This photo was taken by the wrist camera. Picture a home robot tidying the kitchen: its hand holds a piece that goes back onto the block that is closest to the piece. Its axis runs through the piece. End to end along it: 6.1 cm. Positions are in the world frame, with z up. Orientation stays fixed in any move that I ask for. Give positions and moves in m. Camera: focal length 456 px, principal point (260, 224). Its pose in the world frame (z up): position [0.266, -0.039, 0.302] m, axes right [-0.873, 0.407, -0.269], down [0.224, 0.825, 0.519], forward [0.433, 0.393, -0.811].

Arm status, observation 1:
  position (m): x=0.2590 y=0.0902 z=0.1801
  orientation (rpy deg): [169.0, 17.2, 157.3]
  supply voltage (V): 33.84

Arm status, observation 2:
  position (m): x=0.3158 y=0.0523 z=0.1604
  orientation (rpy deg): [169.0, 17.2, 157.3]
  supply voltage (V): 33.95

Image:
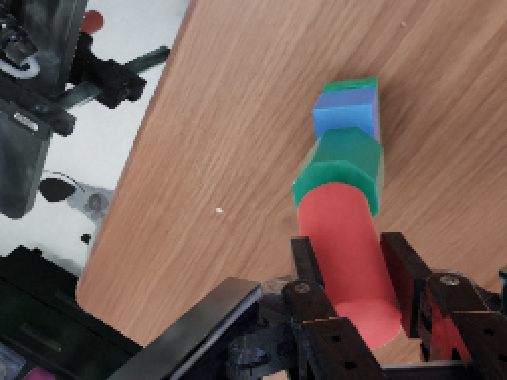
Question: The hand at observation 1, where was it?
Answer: x=0.2590 y=0.0902 z=0.1801
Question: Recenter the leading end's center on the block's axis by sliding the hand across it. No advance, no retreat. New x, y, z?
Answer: x=0.3161 y=0.0523 z=0.1604
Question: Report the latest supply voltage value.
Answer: 33.95 V
